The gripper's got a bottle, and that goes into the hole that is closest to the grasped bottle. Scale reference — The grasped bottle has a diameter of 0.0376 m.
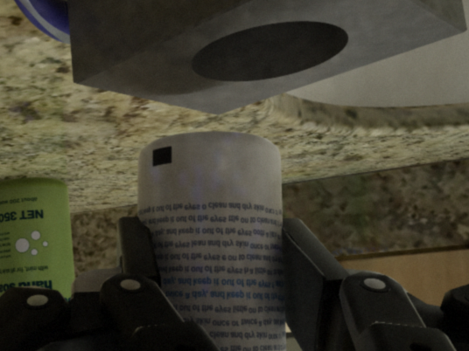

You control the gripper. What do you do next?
Tilt the bottle's back end 5° to the right, pivoting on its leading end. Shift the bottle 17.7 mm to the right and 10.2 mm nearer to the camera. Then guide it straight in.

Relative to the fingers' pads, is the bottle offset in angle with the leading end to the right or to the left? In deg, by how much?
right, 1°

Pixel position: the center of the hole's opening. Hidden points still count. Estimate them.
(267, 54)

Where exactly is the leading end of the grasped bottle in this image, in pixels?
(207, 146)

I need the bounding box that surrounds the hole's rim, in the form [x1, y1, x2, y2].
[191, 21, 348, 81]

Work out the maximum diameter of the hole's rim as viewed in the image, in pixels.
159 px

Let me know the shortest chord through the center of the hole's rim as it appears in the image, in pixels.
53 px

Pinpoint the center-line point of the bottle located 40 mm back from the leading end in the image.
(209, 295)

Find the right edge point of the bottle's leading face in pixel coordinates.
(276, 143)

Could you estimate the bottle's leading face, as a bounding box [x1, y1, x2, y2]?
[141, 128, 276, 160]

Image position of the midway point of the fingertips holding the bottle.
(204, 248)

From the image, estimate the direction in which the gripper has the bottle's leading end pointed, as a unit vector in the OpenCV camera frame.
[0.02, -0.99, 0.16]

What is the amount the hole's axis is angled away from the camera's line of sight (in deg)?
70°

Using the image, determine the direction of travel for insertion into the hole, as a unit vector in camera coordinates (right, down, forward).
[-0.07, -0.98, 0.16]

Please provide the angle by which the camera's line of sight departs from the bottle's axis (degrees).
76°

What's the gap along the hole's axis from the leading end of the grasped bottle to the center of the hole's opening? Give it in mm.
19.1 mm

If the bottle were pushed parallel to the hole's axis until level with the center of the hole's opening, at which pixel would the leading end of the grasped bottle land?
(200, 78)
